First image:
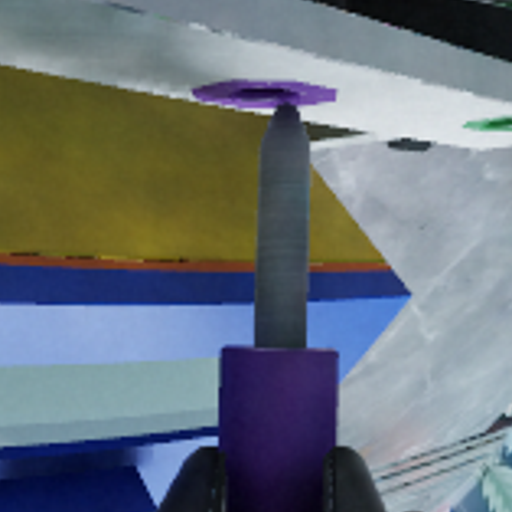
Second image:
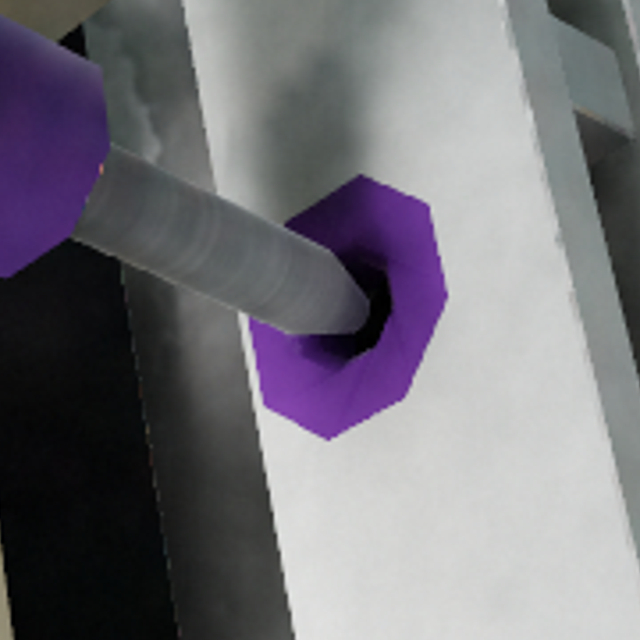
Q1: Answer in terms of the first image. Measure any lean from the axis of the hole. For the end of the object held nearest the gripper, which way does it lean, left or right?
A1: left
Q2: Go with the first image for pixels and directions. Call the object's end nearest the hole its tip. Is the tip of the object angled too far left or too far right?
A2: Too far right
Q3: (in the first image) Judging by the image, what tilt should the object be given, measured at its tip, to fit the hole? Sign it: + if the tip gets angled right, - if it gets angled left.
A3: -2°
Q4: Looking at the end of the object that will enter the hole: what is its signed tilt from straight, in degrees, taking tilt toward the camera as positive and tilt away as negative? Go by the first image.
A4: -3°
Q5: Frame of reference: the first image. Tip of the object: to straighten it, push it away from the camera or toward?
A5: Toward
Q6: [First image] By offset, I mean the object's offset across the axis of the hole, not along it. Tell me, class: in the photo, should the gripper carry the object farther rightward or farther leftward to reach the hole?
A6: It should carry it farther leftward.
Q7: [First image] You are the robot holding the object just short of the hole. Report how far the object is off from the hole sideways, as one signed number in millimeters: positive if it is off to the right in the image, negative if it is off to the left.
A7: +2.6 mm
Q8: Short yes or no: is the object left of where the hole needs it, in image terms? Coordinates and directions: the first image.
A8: No
